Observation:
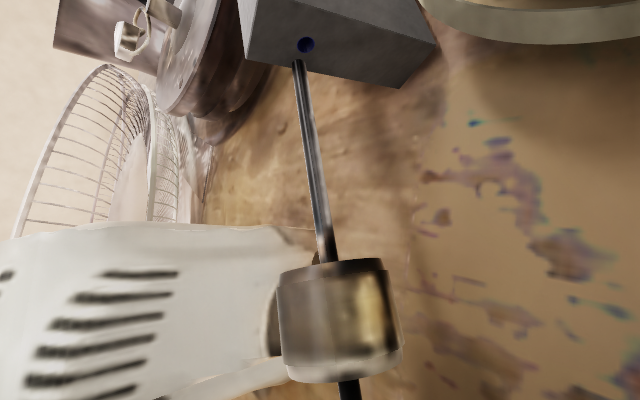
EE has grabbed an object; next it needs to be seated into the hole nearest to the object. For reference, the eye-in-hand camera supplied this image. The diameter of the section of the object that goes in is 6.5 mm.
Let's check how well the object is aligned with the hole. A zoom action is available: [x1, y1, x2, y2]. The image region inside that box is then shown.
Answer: [240, 20, 350, 130]
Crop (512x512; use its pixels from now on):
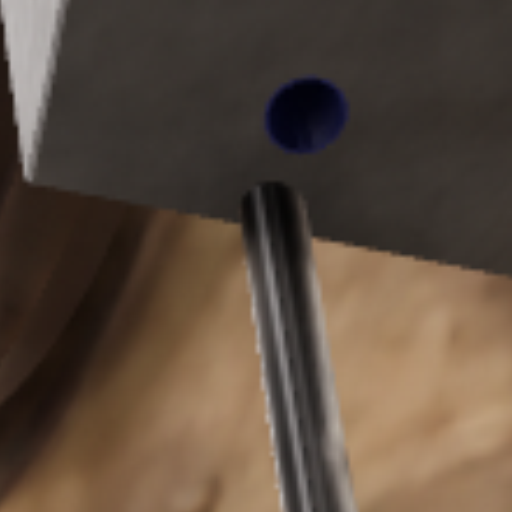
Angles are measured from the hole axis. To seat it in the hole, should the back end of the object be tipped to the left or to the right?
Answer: right
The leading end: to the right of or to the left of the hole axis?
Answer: Left
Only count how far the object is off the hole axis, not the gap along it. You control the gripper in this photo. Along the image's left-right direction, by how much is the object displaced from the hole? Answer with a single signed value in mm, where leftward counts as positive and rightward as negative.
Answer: +5 mm
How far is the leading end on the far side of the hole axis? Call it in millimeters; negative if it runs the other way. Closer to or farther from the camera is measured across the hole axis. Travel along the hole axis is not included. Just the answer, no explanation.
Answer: 4
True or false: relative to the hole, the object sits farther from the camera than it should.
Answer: True
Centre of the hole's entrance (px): [306, 116]
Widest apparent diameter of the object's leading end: 67 px
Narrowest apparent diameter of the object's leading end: 54 px
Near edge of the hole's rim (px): [298, 81]
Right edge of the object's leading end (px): [303, 195]
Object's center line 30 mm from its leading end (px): [311, 458]
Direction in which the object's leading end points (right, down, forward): [-0.15, -0.93, 0.33]
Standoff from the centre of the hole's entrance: 5 mm
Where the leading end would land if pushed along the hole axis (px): [261, 162]
